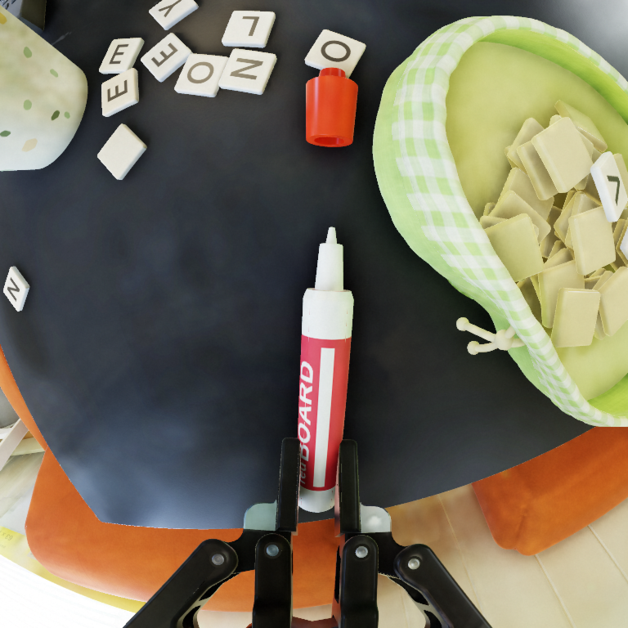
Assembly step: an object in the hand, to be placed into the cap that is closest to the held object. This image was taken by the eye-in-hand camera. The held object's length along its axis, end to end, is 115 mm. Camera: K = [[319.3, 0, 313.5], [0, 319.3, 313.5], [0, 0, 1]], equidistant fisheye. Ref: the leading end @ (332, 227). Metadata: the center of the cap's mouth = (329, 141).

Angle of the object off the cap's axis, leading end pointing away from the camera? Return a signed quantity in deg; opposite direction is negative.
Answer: 7
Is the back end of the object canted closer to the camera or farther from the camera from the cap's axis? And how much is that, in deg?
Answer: 7° closer
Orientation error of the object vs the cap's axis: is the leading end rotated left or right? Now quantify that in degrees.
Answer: 0°
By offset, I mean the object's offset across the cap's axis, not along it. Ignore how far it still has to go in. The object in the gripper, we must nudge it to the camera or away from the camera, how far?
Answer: To the camera, 2.3 mm.
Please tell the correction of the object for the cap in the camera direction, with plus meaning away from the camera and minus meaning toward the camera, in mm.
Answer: -2.3 mm
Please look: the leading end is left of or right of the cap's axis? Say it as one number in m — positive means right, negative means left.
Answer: 0.0024
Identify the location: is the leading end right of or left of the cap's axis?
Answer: right
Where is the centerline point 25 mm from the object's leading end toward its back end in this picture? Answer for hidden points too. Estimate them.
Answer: (328, 297)
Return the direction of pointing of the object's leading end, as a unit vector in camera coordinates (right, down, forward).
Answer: [0.05, -0.99, -0.14]
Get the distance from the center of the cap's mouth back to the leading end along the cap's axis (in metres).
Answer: 0.0308
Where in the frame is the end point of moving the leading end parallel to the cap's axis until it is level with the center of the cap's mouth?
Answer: (336, 143)
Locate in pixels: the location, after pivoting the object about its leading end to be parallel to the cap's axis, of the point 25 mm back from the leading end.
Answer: (328, 296)
